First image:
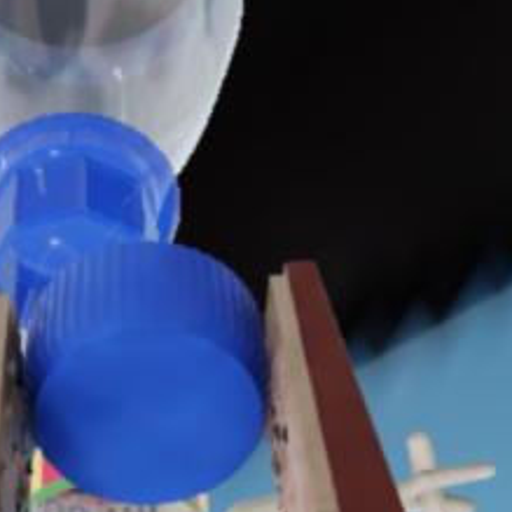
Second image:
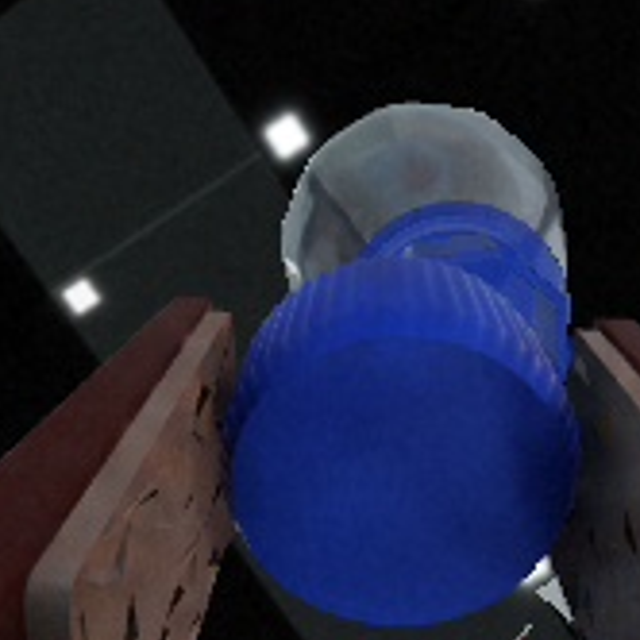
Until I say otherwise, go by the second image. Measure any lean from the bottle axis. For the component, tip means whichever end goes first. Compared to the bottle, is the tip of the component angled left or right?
Right.

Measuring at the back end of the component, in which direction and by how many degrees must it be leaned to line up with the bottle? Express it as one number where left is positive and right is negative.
-2°

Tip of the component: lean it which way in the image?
Left

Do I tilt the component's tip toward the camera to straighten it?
No.

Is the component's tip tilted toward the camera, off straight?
Yes.

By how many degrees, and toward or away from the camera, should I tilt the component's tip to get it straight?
6 degrees, away from the camera.

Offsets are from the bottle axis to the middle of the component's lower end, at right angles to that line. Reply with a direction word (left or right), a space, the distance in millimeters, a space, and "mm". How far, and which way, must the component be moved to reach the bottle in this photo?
right 9.5 mm

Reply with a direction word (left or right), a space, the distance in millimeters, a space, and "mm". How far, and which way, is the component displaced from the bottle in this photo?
left 9.5 mm

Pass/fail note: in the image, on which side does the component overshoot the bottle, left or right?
Left
